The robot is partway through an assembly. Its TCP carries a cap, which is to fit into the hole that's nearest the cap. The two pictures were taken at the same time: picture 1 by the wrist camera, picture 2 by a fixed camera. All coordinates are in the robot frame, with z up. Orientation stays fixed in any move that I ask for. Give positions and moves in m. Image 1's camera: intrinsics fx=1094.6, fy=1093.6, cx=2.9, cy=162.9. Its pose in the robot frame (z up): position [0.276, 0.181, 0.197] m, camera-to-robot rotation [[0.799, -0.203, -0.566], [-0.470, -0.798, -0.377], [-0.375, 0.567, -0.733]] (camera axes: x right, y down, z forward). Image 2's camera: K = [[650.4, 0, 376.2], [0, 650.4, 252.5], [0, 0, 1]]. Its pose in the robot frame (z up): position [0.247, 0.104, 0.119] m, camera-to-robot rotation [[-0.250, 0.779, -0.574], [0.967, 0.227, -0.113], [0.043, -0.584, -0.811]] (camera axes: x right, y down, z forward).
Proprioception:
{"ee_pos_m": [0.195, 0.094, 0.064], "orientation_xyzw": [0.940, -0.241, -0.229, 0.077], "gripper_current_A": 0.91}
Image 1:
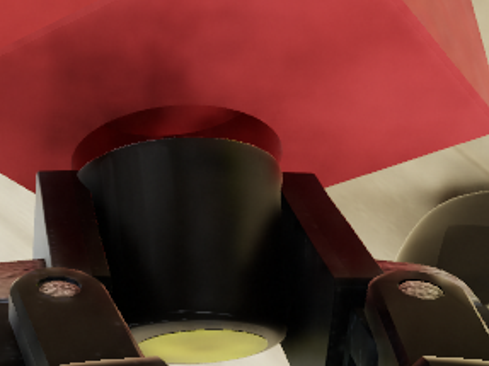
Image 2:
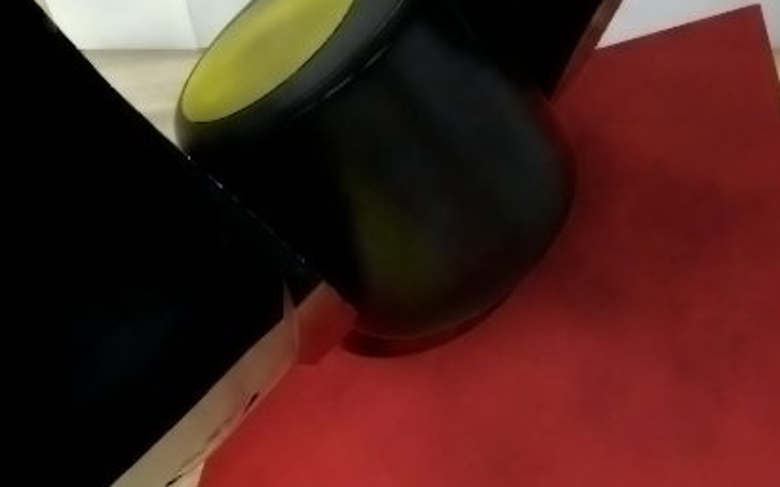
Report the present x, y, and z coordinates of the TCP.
[0.195, 0.094, 0.064]

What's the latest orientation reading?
[0.940, -0.241, -0.229, 0.077]

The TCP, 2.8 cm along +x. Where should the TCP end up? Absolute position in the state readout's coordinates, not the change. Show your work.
Now at [0.195, 0.094, 0.064]
Move by [0.028, 0.000, 0.000]
x: 0.195 + 0.028 = 0.223
y: 0.094 + 0.000 = 0.094
z: 0.064 + 0.000 = 0.064
Answer: [0.223, 0.094, 0.064]
